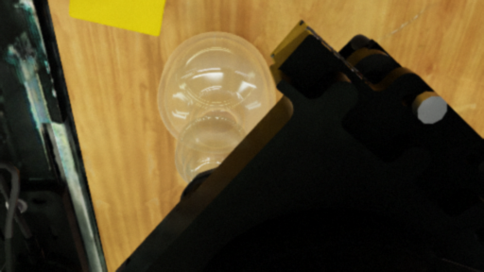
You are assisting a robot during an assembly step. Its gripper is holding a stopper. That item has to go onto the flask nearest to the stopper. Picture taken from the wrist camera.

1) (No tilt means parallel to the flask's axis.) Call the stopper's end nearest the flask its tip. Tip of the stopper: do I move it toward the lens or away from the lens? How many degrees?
Toward the lens, 7°

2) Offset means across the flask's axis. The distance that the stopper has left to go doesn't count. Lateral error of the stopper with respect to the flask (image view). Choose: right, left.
Left

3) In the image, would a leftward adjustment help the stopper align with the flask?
No
